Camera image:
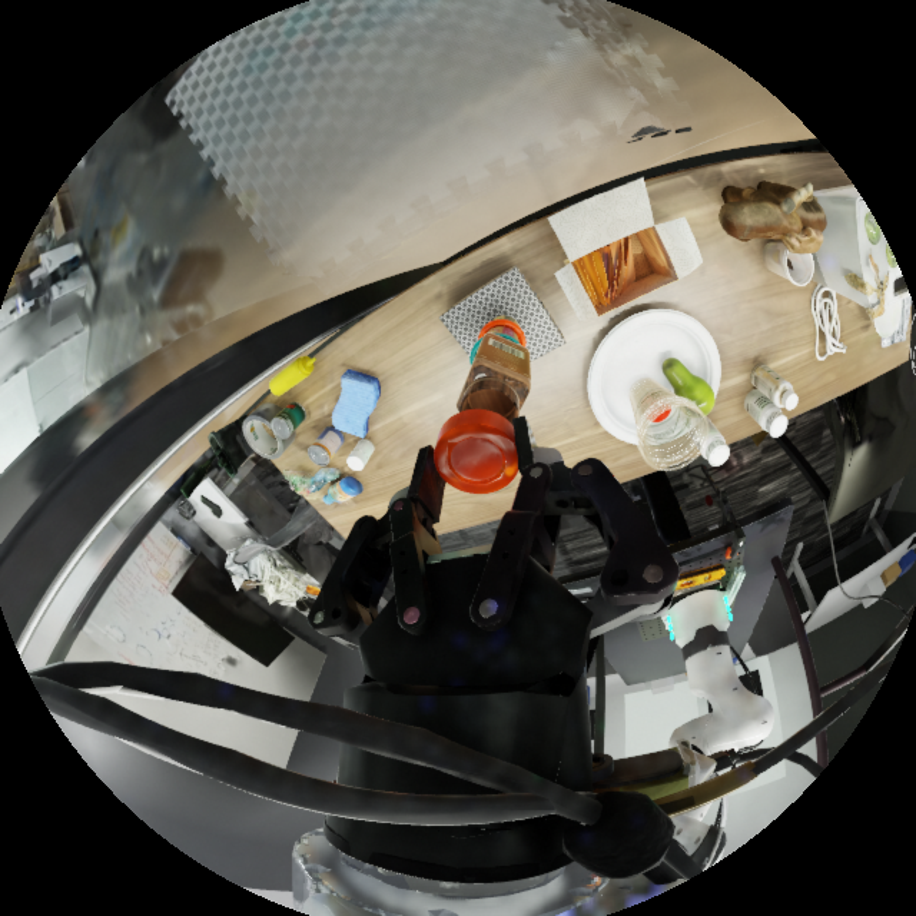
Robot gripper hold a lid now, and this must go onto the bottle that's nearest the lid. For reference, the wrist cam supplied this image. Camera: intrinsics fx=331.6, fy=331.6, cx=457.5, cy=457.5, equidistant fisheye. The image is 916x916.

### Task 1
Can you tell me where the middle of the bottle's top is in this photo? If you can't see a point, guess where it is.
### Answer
(489, 413)

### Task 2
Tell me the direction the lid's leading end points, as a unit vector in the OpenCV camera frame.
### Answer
[0.12, -0.56, 0.82]

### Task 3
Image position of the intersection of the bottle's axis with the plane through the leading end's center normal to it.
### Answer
(482, 446)

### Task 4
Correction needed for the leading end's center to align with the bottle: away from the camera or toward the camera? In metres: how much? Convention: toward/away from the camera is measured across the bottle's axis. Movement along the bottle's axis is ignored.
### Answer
toward, 0.0003 m

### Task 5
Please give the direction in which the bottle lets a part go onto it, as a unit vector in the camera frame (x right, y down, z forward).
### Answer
[0.17, -0.60, 0.78]

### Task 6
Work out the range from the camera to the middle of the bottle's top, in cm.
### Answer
20.8 cm

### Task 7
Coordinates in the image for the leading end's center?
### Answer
(478, 445)

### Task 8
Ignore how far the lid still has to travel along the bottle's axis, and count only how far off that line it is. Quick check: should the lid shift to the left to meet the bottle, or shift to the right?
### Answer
It should shift to the right.

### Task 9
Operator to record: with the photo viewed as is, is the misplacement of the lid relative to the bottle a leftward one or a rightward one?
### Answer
Leftward

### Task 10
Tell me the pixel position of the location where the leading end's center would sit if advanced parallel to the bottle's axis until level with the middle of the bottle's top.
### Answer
(485, 413)

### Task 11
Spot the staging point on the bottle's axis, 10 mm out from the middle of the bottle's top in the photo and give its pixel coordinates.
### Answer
(487, 421)
